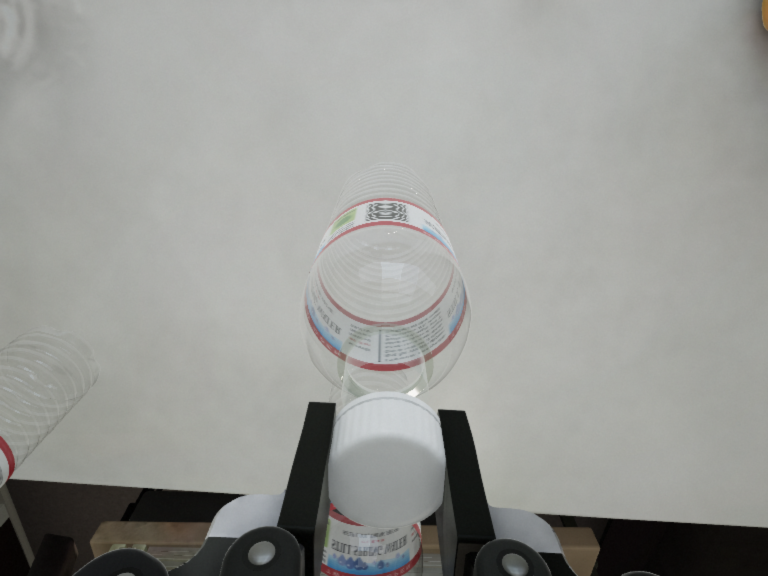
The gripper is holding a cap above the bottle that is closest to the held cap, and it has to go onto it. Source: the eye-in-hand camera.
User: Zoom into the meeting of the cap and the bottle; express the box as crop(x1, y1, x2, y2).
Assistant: crop(270, 310, 510, 550)
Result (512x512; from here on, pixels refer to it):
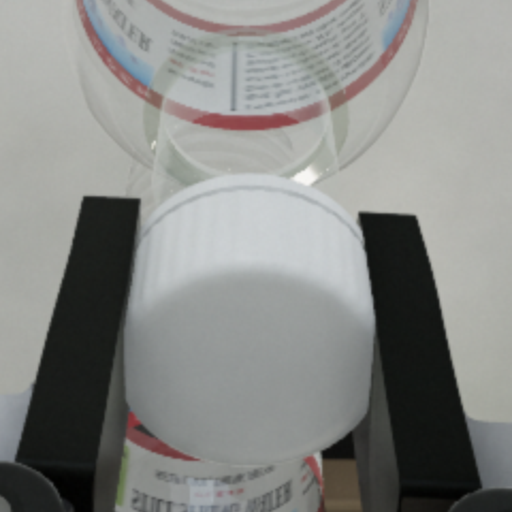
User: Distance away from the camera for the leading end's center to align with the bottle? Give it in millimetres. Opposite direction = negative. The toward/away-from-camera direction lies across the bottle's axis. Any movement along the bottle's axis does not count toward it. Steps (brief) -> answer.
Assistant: Leading end at [250, 276], bottle at [245, 122]
Gap along the axis ≈ 29.8 mm
Pushed straight on, it lands at [250, 123]
Its miss has a component of 0.7 px further from the camera
Scale that way ≈ 5.74 px/mm
Offset = 0.7 / 5.74 = 0.1 mm
=> -0.1
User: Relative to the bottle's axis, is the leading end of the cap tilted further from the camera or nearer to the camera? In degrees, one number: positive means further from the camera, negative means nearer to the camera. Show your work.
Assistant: If it were straight, the cap would be seen about 44° from end-on
It's seen about 39° from end-on
Its rear end leans 44 - 39 = 5° nearer to the camera, so its leading end points further from the camera
=> +5
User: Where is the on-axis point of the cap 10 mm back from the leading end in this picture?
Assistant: [249, 339]
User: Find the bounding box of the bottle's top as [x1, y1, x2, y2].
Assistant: [143, 33, 348, 202]
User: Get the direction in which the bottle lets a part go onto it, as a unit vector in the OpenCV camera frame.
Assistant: [0.01, -0.44, 0.90]
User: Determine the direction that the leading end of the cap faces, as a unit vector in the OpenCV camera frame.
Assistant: [0.01, -0.35, 0.94]
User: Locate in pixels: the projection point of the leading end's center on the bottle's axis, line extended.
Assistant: [244, 275]
